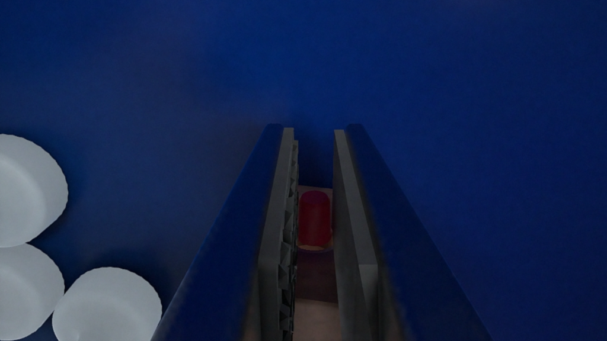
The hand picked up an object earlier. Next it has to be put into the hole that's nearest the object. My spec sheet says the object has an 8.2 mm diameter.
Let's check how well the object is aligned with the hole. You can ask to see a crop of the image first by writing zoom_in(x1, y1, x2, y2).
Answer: zoom_in(210, 140, 390, 320)
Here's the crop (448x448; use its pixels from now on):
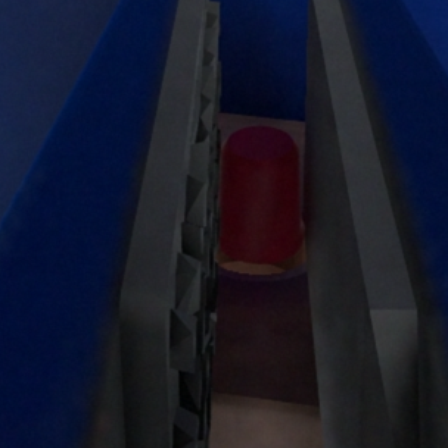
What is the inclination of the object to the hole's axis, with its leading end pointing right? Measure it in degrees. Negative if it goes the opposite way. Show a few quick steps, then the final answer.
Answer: Leading end at [259, 236]
10 mm back along its center line: [260, 142]
If it were straight, that would be at [267, 138]
The difference has a component of 6.7 px left
At about 11.49 px/mm, that's 6.7 / 11.49 = 0.6 mm
Its back end leans asin(0.6 / 10) = 3° that way, so its leading end points right
Final answer: 3
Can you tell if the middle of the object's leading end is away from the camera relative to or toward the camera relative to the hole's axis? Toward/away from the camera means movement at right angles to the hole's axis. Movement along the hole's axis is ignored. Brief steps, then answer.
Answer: Leading end at [259, 236], hole at [253, 241]
Gap along the axis ≈ 5.4 mm
Pushed straight in, it lands at [255, 286]
Its miss has a component of 44.5 px toward the camera
Scale that way ≈ 5.66 px/mm
Offset = 44.5 / 5.66 = 7.9 mm
Final answer: Toward
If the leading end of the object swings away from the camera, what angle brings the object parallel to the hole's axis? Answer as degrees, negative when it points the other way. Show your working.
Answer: If it were straight, the object would be seen about 59° from end-on
It's seen about 54° from end-on
Its back end leans 59 - 54 = 5° toward the camera, so its leading end points away from the camera
Final answer: -5
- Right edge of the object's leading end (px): [304, 238]
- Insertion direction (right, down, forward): [-0.06, 0.92, 0.38]
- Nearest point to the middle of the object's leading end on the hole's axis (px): [257, 194]
